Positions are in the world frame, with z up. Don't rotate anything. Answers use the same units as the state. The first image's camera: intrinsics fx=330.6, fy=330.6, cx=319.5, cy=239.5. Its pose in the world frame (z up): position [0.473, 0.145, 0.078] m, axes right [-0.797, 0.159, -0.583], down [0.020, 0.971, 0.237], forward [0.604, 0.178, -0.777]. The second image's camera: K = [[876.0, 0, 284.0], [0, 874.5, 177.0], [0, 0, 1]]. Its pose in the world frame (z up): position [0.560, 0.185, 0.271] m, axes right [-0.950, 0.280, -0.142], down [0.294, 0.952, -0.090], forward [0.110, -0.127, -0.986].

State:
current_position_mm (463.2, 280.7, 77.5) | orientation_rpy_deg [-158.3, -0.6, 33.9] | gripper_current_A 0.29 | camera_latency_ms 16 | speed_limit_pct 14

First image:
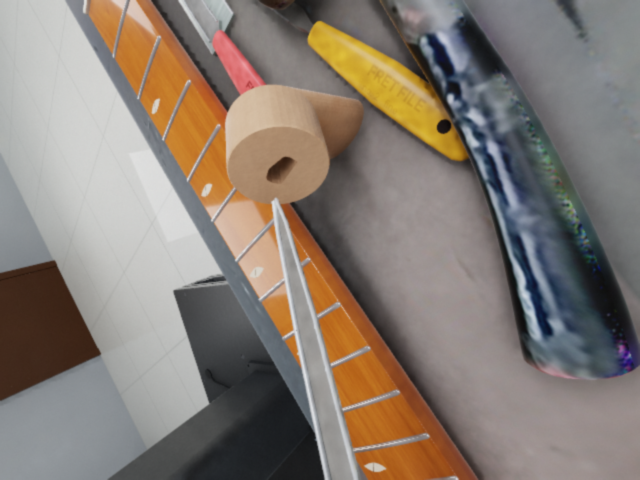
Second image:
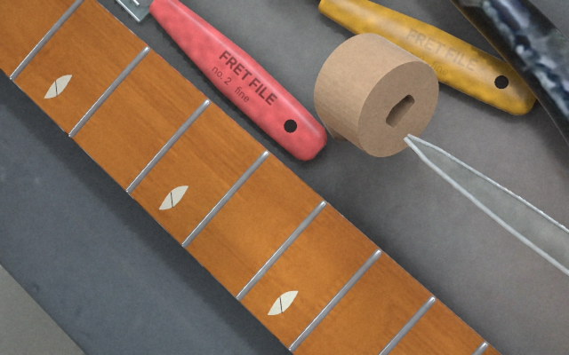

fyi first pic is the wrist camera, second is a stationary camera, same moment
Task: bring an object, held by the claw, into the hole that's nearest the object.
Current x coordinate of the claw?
463.2
